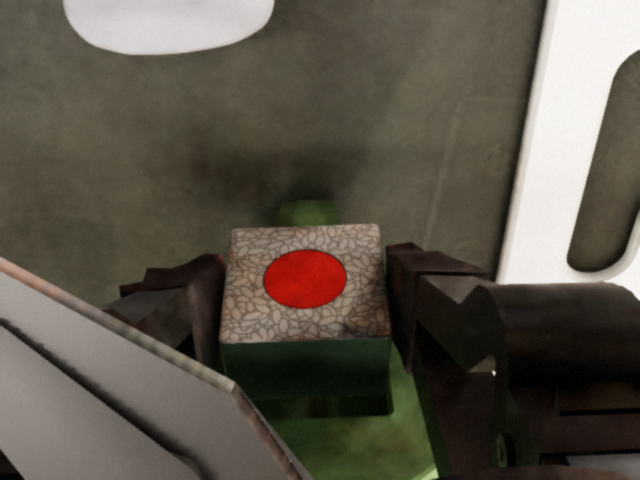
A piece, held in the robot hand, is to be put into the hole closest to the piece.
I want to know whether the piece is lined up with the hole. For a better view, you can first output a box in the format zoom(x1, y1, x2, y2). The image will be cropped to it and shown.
zoom(150, 190, 440, 480)
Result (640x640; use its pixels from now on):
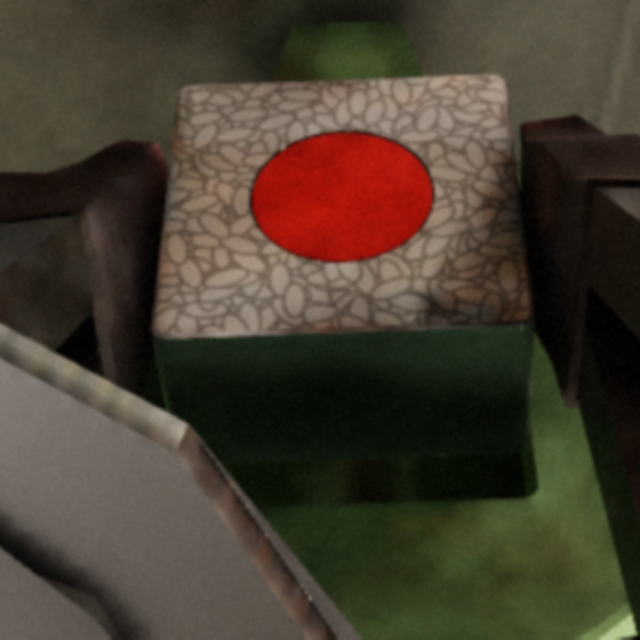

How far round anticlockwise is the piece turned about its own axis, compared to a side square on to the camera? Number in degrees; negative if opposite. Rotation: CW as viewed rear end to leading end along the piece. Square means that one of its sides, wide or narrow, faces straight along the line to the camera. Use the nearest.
-2

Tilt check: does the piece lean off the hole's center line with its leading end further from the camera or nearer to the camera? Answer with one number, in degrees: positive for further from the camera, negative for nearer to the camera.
4

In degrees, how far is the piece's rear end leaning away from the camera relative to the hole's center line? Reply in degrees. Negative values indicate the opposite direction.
-4

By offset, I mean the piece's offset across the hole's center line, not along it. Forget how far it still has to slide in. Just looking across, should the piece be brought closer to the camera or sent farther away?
closer

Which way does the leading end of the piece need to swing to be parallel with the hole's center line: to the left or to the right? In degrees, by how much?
0°

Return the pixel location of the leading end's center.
(350,324)

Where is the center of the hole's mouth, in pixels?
(351,366)

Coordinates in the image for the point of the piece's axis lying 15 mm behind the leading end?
(344,231)

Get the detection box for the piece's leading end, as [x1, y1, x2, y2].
[174, 202, 529, 467]

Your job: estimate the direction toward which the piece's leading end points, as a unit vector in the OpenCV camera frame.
[0.03, 0.74, 0.67]

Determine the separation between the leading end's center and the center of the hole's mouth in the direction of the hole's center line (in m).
0.0020 m

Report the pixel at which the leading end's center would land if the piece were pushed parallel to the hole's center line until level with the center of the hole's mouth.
(351,337)
